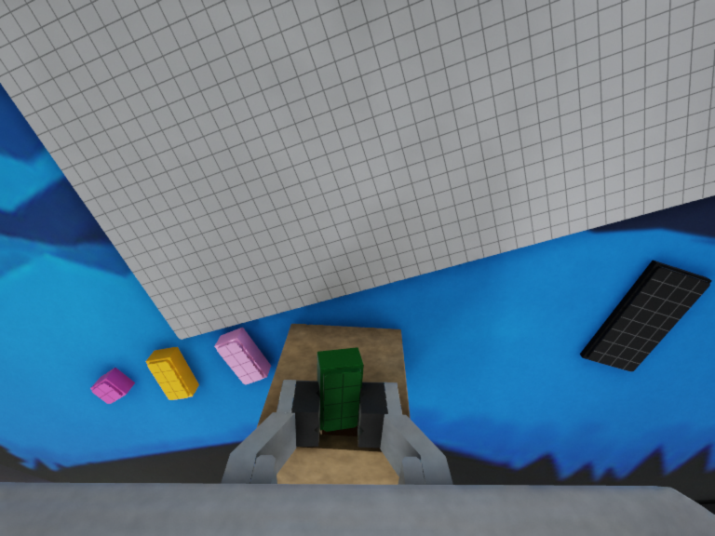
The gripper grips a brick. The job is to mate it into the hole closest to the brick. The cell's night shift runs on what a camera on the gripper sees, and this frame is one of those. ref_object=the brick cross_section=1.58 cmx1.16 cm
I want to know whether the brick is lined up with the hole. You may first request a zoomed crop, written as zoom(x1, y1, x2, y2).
zoom(270, 320, 440, 490)
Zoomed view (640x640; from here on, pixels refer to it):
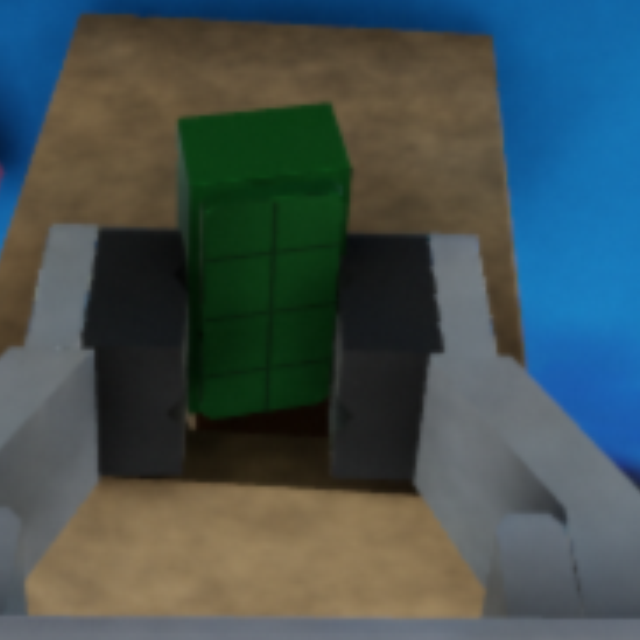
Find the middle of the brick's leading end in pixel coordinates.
(256, 375)
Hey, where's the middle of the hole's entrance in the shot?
(271, 376)
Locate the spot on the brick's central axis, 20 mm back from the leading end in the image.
(261, 238)
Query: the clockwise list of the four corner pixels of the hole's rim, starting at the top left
(194, 318), (359, 327), (356, 439), (177, 429)
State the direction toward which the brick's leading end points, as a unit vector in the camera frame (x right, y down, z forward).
[-0.05, 0.88, 0.47]
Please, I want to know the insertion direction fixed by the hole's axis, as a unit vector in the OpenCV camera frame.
[-0.04, 0.88, 0.47]
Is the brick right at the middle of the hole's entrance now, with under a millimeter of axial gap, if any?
no
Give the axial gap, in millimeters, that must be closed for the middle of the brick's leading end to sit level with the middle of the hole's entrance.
3 mm
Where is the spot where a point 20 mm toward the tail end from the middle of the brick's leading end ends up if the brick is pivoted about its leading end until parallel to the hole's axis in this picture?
(258, 238)
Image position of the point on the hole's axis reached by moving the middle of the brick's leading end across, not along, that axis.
(272, 355)
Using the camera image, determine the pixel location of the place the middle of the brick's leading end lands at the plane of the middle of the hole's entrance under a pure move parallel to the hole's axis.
(256, 396)
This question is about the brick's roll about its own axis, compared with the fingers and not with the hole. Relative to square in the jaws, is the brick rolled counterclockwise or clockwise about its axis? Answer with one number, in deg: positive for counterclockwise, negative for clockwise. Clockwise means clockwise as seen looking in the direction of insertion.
+10.7
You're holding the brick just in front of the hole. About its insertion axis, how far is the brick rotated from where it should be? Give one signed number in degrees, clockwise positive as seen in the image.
-14.6°
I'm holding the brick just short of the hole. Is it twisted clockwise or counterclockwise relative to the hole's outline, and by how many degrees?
Counterclockwise, 14.6 degrees.
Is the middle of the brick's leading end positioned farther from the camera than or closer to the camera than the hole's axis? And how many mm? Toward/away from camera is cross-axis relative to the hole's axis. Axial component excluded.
3 mm closer
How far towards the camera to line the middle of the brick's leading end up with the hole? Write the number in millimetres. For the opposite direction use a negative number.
-3
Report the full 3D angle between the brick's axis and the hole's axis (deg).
0.9
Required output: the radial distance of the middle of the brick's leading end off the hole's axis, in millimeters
3
